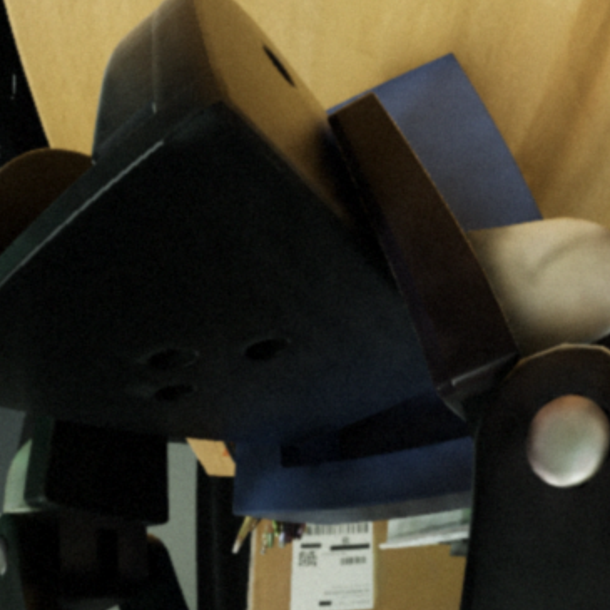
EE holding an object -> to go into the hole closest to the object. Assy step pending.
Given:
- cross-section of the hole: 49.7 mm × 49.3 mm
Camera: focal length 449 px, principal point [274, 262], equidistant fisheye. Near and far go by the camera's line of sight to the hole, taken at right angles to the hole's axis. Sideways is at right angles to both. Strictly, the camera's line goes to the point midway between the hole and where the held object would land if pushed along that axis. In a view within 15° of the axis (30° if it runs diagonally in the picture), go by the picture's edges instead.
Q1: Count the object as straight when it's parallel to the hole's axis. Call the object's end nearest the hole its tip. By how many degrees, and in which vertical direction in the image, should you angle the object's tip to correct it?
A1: 4° down

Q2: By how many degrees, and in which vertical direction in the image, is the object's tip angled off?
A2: 4° up

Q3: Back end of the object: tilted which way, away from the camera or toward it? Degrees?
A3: Toward the camera, 9°

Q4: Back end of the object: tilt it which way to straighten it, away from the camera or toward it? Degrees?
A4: Away from the camera, 9°

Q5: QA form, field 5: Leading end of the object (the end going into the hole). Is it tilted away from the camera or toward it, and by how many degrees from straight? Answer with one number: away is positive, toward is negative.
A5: 9°

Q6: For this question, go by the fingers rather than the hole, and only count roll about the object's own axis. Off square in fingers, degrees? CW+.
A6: -3°

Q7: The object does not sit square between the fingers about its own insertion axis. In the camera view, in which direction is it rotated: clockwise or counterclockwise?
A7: Counterclockwise

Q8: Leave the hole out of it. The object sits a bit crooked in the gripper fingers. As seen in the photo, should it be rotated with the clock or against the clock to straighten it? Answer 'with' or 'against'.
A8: with

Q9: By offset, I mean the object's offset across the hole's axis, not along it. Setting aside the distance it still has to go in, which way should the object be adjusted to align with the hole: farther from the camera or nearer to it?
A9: Nearer

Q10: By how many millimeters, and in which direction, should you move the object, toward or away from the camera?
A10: 6.2 mm toward the camera

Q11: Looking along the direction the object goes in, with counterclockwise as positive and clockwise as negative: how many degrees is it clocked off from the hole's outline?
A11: 11°

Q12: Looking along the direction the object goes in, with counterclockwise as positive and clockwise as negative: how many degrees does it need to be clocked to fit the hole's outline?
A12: -11°
